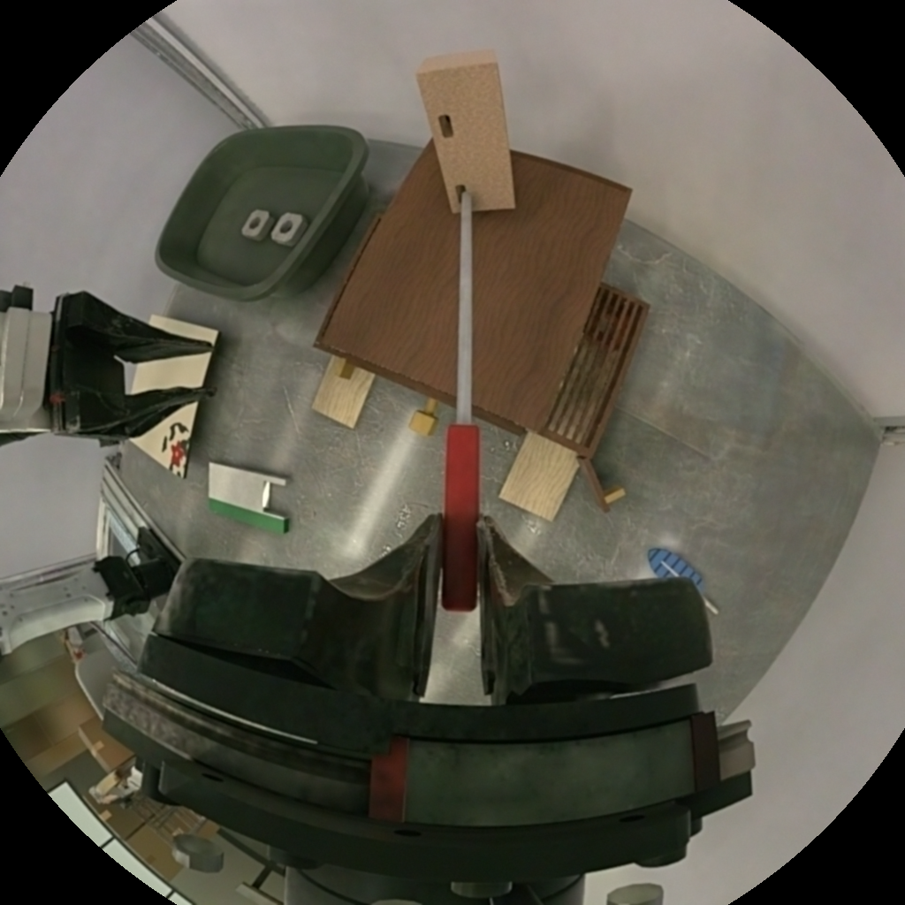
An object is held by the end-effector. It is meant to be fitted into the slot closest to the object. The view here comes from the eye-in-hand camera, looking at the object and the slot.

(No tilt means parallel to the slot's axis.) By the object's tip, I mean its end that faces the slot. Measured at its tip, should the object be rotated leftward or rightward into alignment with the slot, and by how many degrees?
Rightward, 2°

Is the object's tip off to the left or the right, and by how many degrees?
The left, 2°

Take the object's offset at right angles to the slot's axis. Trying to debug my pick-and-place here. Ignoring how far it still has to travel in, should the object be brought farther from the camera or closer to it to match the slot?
Closer

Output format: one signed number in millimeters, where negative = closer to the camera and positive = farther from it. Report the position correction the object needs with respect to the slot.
-2.0

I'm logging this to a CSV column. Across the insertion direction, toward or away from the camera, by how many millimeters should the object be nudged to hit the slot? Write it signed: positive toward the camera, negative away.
2.0

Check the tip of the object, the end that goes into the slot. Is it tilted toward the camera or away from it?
Toward the camera

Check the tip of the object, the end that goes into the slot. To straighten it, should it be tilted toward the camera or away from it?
Away from it

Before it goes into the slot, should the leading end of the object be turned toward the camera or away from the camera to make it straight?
away

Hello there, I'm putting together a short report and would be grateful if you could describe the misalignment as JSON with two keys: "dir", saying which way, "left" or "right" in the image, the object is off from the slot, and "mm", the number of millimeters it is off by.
{"dir": "right", "mm": 3.5}

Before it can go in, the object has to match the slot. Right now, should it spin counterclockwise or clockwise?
counterclockwise
